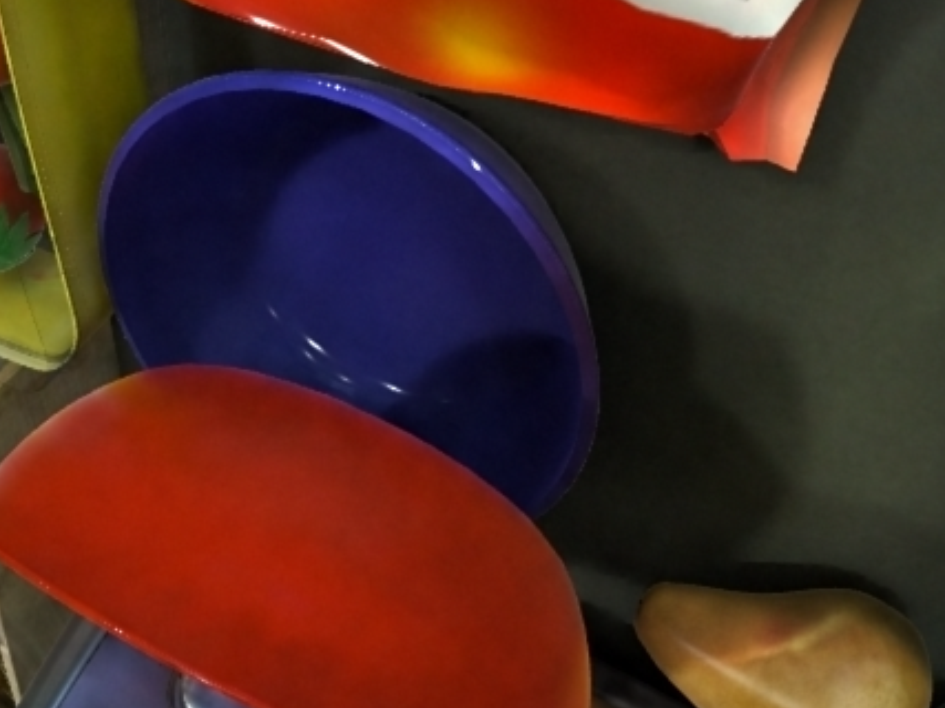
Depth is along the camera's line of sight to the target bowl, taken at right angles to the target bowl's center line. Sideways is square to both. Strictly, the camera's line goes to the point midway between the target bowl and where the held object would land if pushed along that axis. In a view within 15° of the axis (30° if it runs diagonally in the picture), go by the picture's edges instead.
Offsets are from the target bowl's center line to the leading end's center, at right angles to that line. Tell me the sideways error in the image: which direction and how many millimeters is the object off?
Right, 25.9 mm

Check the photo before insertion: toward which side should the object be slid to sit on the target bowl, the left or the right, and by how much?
The left, 25.9 mm

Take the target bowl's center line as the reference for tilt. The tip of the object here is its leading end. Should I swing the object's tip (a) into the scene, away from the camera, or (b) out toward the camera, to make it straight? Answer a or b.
a

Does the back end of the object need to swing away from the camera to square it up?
No

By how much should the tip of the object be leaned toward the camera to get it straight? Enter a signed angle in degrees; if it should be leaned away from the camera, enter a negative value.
-18.4°

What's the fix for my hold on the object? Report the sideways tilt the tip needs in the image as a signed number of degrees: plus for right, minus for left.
9.1°

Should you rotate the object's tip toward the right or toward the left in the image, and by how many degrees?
Toward the right, 9.1°

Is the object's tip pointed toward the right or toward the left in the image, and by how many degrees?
Toward the left, 9.1°
